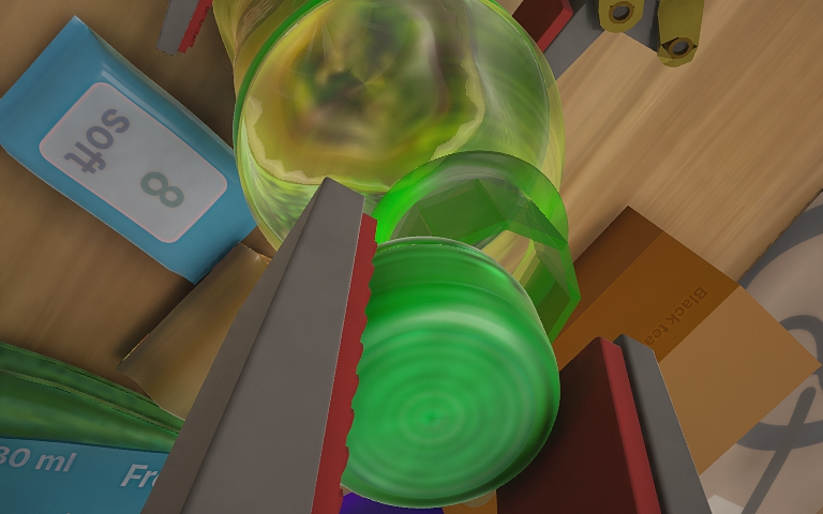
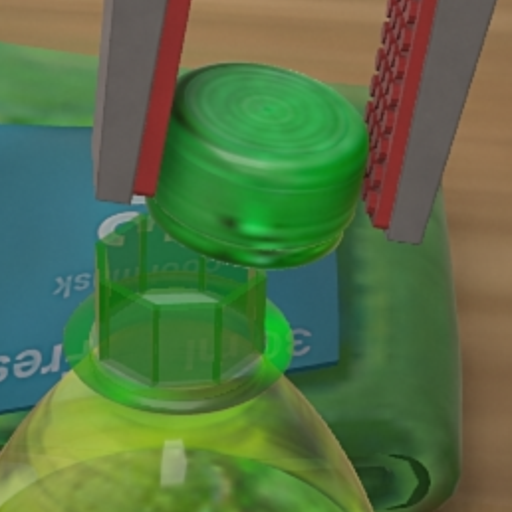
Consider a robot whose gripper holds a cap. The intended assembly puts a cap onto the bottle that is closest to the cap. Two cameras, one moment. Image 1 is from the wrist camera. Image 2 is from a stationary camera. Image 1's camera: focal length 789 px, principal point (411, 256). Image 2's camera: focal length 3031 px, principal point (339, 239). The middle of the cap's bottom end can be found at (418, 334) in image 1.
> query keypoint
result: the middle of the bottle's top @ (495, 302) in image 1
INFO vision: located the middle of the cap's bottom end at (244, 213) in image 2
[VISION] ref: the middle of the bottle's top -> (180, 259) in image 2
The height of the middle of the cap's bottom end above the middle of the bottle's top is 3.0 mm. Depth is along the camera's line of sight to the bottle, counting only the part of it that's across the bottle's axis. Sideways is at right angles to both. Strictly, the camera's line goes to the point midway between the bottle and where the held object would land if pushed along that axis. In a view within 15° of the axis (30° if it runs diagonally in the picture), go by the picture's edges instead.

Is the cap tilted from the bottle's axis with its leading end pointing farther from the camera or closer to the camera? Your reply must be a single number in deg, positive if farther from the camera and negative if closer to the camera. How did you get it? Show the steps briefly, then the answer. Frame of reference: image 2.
If it were straight, the cap would be seen about 55° from end-on
It's seen about 58° from end-on
Its back end leans 58 - 55 = 3° farther from the camera, so its leading end points closer to the camera
So: -3
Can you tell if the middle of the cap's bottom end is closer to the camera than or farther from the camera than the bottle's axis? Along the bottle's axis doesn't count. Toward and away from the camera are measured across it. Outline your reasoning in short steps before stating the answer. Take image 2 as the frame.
Image 2: leading end at (244, 213), bottle at (180, 259)
Image 1: leading end at (418, 334), bottle at (495, 302)
Let g be the gap along the axis, d the offset away from image 2's camera, and s the offset to the right in image 2
s ≈ 8.5 mm
In image 2 it looks 6.7 mm out along the axis: 0.81 g + 0.59 d - 0.01 s = 6.7
In image 1 it looks -10.5 mm across the axis (right is positive): -0.89 d - 0.46 s = -10.5
Solving: g = 3.0 mm, d = 7.4 mm
So: Farther
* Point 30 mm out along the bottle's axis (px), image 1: (589, 458)
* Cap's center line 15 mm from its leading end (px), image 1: (429, 406)
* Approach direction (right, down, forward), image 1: [-0.22, -0.47, 0.85]
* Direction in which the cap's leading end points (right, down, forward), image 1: [-0.07, -0.44, 0.89]
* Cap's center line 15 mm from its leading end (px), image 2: (264, 122)
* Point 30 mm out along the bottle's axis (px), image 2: (185, 75)
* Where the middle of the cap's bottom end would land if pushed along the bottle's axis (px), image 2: (243, 230)
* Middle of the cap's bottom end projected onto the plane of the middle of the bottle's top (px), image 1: (413, 321)
